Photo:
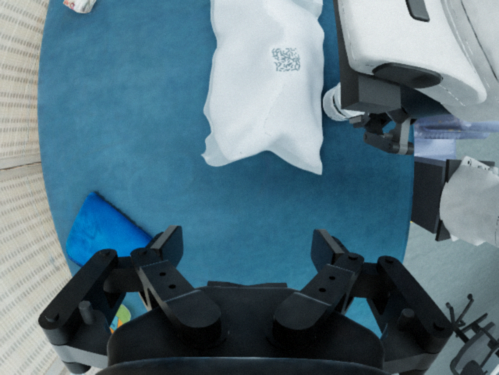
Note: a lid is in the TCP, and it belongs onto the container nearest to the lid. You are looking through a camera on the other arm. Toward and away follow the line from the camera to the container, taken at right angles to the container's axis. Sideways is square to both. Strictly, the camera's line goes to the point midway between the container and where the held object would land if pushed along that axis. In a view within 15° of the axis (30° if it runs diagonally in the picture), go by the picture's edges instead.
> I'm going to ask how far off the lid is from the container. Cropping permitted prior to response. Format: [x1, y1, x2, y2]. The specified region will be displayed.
[300, 50, 400, 150]
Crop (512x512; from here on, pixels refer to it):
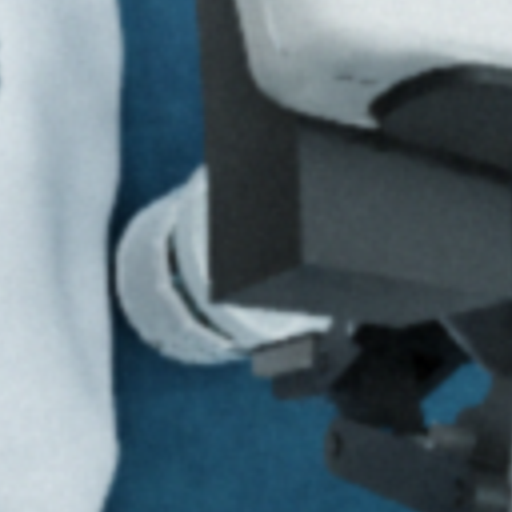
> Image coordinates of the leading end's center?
[275, 246]
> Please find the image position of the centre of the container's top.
[242, 262]
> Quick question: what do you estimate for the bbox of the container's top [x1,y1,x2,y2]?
[163, 178, 316, 347]
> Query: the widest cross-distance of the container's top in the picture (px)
174
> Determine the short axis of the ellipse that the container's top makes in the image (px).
149
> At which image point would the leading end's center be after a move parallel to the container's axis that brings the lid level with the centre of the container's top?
[231, 262]
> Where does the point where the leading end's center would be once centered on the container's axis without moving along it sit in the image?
[286, 246]
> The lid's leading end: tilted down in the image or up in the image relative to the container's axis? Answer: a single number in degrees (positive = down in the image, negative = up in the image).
3
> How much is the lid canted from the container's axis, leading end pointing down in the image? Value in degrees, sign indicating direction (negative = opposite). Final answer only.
3
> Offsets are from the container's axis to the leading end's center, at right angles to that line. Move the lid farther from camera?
Yes
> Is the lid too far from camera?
No
